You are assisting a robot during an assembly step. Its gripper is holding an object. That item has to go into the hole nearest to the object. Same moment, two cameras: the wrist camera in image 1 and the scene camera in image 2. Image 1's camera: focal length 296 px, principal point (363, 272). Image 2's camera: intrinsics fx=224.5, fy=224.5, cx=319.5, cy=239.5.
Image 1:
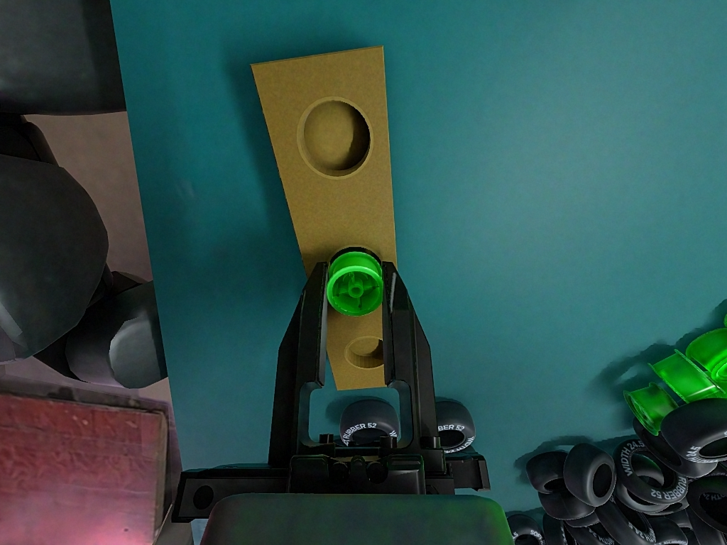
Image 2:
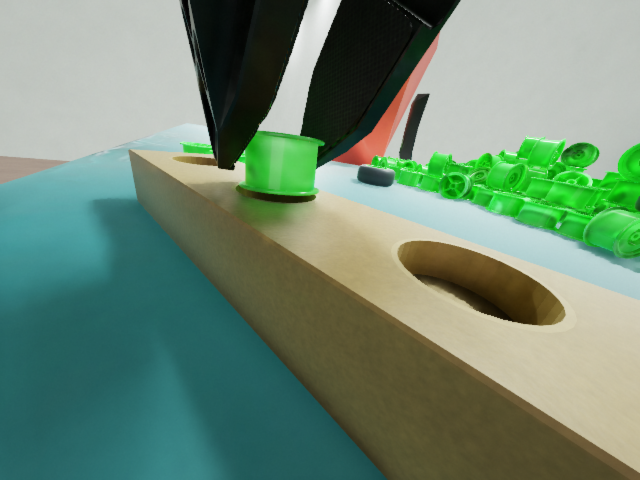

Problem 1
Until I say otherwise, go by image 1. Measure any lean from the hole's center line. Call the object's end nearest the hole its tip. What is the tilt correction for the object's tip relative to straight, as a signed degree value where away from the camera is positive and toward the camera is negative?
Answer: -5°
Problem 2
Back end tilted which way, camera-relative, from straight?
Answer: Toward the camera.
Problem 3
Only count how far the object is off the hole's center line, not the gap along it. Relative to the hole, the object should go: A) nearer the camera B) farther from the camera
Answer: A
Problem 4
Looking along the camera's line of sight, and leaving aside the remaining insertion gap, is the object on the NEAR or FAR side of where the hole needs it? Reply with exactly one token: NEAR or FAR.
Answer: FAR
